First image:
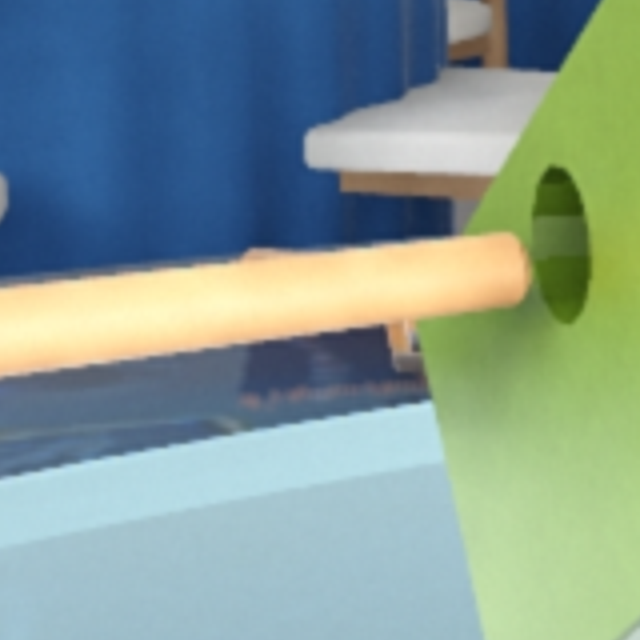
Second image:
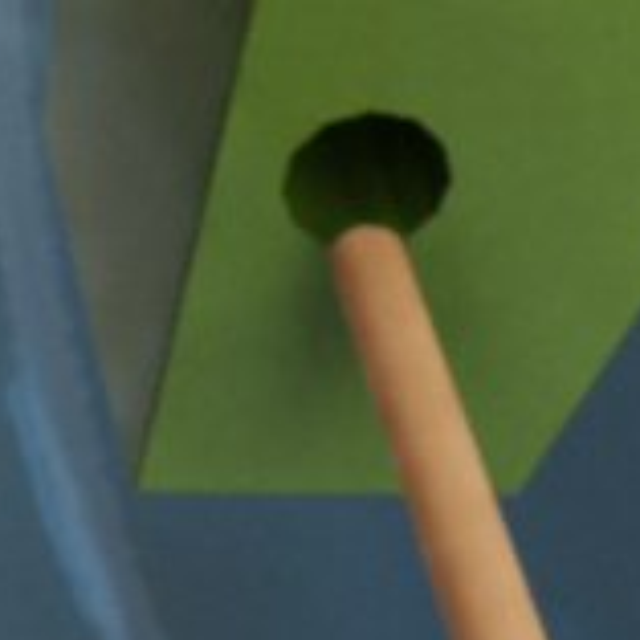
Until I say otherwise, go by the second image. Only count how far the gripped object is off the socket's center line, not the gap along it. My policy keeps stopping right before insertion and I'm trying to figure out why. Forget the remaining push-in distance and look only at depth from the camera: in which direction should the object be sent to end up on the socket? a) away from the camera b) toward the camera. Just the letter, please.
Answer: b
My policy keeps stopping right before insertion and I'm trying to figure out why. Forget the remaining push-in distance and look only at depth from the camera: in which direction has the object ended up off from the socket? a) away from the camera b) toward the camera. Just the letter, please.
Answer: a
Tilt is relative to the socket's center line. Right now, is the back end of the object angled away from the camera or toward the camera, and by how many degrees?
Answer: Away from the camera, 2 degrees
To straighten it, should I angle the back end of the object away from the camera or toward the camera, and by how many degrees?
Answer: Toward the camera, 2 degrees
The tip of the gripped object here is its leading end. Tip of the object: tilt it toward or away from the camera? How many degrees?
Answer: Away, 2°
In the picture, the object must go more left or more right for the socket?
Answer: More right
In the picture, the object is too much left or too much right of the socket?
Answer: Too much left
